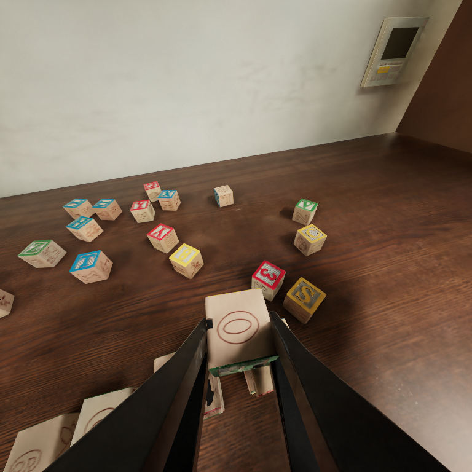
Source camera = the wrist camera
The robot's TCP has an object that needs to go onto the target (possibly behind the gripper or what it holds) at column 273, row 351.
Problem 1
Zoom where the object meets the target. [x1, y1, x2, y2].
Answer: [120, 250, 340, 470]
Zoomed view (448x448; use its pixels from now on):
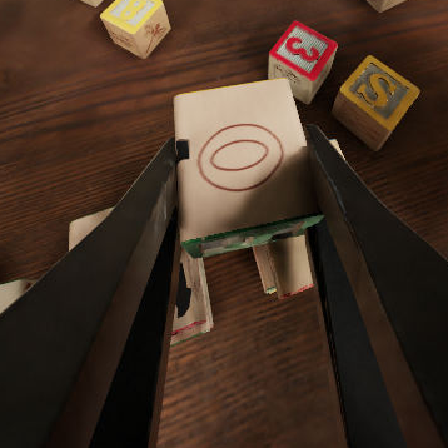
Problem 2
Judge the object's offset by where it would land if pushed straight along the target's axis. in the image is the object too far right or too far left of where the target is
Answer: too far left
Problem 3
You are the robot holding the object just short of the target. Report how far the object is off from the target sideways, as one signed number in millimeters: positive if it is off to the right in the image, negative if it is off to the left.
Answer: -20.2 mm
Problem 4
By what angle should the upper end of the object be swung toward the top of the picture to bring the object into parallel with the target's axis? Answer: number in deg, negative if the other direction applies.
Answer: 0.5
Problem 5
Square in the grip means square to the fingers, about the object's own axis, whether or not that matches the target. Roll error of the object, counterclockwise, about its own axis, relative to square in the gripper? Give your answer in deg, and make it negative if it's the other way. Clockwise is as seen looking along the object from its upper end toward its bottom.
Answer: 7.9
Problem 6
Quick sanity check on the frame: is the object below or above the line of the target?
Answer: Above
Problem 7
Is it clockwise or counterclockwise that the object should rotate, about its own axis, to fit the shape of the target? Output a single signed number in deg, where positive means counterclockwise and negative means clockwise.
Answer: 6.5
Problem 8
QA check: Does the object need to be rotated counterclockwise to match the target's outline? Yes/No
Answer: Yes
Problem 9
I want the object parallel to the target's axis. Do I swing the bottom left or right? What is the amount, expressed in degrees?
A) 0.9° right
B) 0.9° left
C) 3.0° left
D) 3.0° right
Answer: D
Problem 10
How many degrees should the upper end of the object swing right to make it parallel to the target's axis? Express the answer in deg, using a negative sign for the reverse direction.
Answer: -3.0
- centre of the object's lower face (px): (240, 181)
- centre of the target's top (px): (313, 206)
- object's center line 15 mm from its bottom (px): (241, 165)
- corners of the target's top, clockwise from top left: (247, 166), (335, 136), (391, 254), (284, 298)
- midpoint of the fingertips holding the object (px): (242, 154)
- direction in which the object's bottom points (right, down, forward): [-0.01, 0.69, 0.72]
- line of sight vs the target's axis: 12.7°
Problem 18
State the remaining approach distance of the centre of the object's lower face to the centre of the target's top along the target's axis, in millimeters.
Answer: Hard to tell when looking along the axis: roughly 0 to 13 mm. A look from the side would help.
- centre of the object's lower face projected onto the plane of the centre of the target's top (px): (240, 183)
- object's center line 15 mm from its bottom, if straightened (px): (238, 165)
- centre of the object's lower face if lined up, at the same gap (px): (314, 204)
